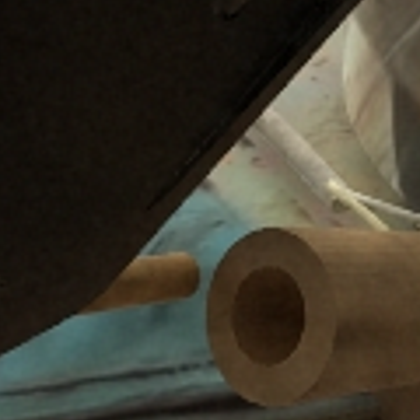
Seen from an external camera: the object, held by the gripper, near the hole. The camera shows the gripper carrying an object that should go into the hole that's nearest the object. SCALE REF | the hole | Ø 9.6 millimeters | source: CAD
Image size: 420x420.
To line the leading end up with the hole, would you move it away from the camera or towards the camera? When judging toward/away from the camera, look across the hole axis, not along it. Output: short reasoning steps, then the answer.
Leading end at (183, 275), hole at (267, 315)
Gap along the axis ≈ 1.6 mm
Pushed straight in, it lands at (195, 275)
Its miss has a component of 72.1 px away from the camera
Scale that way ≈ 7.33 px/mm
Offset = 72.1 / 7.33 = 9.8 mm
=> Towards
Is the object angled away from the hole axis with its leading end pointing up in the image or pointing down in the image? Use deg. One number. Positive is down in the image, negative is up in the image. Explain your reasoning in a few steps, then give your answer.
Leading end at (183, 275)
10 mm back along its center line: (109, 285)
If it were straight, that would be at (106, 276)
The difference has a component of 9.1 px down in the image
At about 10.85 px/mm, that's 9.1 / 10.85 = 0.8 mm
Its back end leans asin(0.8 / 10) = 5° that way, so its leading end points up in the image
=> -5
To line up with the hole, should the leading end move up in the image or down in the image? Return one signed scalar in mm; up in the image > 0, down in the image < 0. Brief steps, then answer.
Leading end at (183, 275), hole at (267, 315)
Gap along the axis ≈ 1.6 mm
Pushed straight in, it lands at (195, 275)
Its miss has a component of 42.7 px up in the image
Scale that way ≈ 10.2 px/mm
Offset = 42.7 / 10.2 = 4.2 mm
=> -4.2
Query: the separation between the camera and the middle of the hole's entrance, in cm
10.3 cm
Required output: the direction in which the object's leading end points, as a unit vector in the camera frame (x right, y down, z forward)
[0.54, 0.08, 0.84]
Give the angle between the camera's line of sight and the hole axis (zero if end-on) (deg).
41 degrees
